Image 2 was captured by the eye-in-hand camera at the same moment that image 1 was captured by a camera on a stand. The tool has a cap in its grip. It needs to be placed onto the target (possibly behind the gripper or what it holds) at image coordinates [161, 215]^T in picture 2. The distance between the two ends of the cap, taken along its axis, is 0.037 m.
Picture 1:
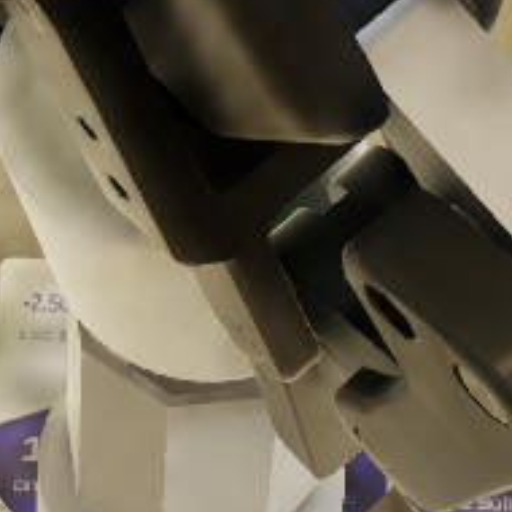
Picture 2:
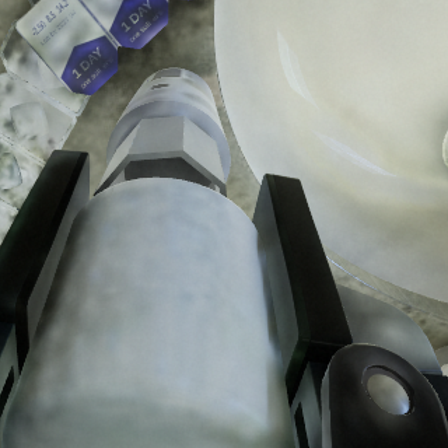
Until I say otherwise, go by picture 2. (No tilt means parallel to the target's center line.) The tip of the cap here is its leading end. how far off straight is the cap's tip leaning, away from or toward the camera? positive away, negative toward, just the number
-14.9°
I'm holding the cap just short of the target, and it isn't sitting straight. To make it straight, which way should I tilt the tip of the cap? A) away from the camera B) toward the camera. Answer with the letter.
A
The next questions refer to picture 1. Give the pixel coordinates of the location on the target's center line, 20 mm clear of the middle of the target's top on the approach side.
(211, 182)
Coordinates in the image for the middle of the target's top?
(204, 290)
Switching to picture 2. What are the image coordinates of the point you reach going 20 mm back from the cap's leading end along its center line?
(154, 349)
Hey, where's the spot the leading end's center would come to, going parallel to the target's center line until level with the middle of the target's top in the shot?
(168, 217)
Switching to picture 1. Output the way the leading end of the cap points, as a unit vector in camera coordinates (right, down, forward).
[0.18, 0.43, 0.88]
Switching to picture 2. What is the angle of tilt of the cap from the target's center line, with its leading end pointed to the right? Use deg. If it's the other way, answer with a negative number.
0.6
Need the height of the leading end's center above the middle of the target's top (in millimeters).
13.4
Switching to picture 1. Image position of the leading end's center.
(217, 230)
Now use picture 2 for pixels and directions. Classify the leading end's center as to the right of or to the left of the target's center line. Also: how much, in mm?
1.6 mm right
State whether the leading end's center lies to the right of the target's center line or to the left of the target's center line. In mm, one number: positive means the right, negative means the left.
1.6
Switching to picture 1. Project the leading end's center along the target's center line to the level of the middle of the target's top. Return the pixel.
(212, 301)
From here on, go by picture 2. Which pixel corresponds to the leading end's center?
(165, 249)
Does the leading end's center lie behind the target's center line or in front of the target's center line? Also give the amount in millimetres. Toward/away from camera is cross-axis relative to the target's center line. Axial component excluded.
0.3 mm behind
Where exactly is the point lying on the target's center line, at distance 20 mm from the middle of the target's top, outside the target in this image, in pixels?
(154, 266)
